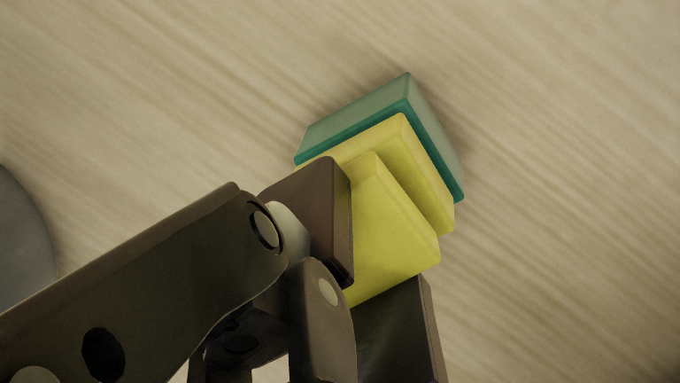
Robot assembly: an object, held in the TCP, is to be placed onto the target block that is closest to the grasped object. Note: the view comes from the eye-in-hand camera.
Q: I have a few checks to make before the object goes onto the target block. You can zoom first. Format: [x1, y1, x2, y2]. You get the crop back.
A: [150, 0, 530, 380]
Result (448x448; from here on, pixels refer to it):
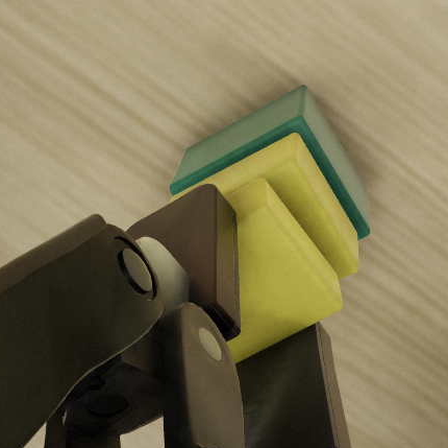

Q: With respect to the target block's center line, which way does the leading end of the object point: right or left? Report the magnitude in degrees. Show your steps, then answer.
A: Leading end at [232, 265]
10 mm back along its center line: [233, 297]
If it were straight, that would be at [226, 291]
The difference has a component of 8.1 px right
At about 5.38 px/mm, that's 8.1 / 5.38 = 1.5 mm
Its rear end leans asin(1.5 / 10) = 9° that way, so its leading end points left
=> left, 9°

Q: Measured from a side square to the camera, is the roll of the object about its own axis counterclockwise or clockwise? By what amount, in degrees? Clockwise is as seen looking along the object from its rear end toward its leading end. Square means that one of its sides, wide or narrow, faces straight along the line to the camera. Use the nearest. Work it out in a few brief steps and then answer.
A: Across its leading end, its midline runs from [165, 301] to [302, 226]
Square to the camera, that would run from [150, 267] to [314, 262]
So it's rolled about 32° counterclockwise
=> counterclockwise, 32°

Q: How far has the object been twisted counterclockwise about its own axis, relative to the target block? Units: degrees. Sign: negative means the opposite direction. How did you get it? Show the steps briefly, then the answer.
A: Across its leading end, its midline runs from [165, 301] to [302, 226]
Matched to the target block, that would run from [164, 299] to [303, 228]
So it's rolled about 2° counterclockwise
=> 2

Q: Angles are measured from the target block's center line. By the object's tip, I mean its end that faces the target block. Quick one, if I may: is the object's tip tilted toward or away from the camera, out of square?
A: Toward

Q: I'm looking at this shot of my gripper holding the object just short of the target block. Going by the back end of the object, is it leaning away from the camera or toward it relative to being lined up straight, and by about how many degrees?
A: Away from the camera, 6°
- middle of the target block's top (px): [257, 251]
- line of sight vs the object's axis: 36°
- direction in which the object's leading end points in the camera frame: [-0.01, -0.55, 0.83]
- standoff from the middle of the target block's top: 6.8 mm
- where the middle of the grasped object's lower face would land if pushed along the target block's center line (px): [235, 248]
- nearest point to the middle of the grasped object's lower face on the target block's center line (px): [255, 267]
